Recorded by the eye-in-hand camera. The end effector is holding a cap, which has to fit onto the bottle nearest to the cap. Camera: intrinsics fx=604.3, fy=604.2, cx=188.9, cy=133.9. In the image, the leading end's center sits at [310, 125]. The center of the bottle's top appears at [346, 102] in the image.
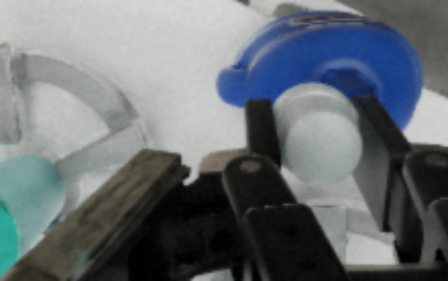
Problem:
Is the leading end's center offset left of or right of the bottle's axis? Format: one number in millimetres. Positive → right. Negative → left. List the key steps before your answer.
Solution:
Leading end at [310, 125], bottle at [346, 102]
Gap along the axis ≈ 9.0 mm
Pushed straight on, it lands at [309, 120]
Its miss has a component of 36.5 px left
Scale that way ≈ 3.47 px/mm
Offset = 36.5 / 3.47 = 10.5 mm
Answer: -10.5

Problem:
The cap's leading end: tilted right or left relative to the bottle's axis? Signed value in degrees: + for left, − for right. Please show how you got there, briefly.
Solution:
Leading end at [310, 125]
20 mm back along its center line: [320, 145]
If it were straight, that would be at [314, 140]
The difference has a component of 6.4 px right
At about 4.07 px/mm, that's 6.4 / 4.07 = 1.6 mm
Its back end leans asin(1.6 / 20) = 5° that way, so its leading end points left
Answer: 5

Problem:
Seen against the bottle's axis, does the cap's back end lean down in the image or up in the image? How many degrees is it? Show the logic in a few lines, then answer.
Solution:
Leading end at [310, 125]
20 mm back along its center line: [320, 145]
If it were straight, that would be at [314, 140]
The difference has a component of 5.1 px down in the image
At about 3.9 px/mm, that's 5.1 / 3.9 = 1.3 mm
Its back end leans asin(1.3 / 20) = 4° that way, so its leading end points up in the image
Answer: Down, 4 degrees

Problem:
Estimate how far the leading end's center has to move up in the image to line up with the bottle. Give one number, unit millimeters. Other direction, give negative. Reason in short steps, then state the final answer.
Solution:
Leading end at [310, 125], bottle at [346, 102]
Gap along the axis ≈ 9.0 mm
Pushed straight on, it lands at [309, 120]
Its miss has a component of 19.0 px down in the image
Scale that way ≈ 3.35 px/mm
Offset = 19.0 / 3.35 = 5.7 mm
Answer: 5.7
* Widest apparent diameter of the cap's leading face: 90 px
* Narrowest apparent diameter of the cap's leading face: 85 px
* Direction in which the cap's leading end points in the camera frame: [0.06, -0.26, 0.96]
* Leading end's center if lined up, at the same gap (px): [349, 106]
